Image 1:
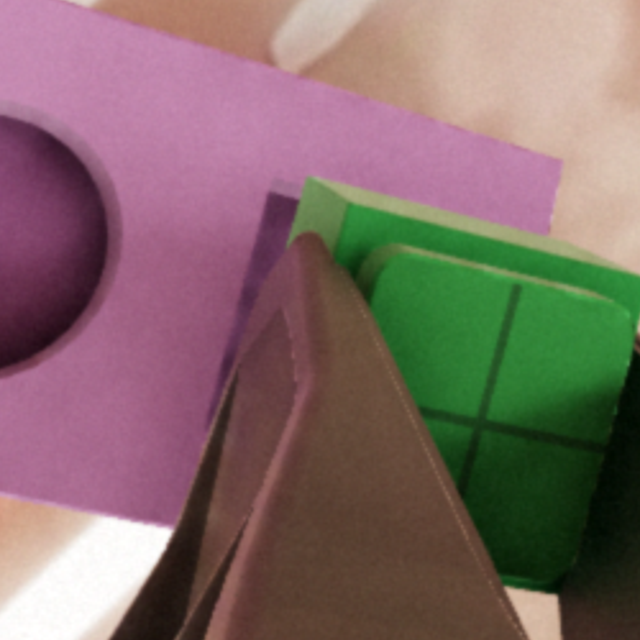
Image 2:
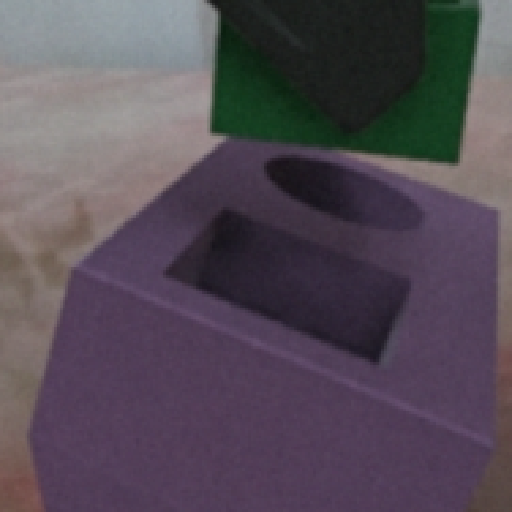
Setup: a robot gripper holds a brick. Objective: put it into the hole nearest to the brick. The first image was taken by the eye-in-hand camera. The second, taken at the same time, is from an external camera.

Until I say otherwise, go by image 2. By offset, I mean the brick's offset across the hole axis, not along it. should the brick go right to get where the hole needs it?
yes
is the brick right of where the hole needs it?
no
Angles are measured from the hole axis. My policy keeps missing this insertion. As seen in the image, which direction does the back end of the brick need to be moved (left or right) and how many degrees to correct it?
Right, 13 degrees
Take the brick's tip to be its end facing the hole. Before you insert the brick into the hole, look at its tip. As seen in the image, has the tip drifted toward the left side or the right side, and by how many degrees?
The right side, 13 degrees
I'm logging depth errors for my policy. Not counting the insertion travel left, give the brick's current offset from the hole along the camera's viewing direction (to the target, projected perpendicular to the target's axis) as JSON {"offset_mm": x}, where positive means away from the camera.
{"offset_mm": 3}
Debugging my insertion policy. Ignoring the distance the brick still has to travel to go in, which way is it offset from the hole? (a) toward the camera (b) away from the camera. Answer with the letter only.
b
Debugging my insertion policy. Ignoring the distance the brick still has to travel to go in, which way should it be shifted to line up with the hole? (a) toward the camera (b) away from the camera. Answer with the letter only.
a
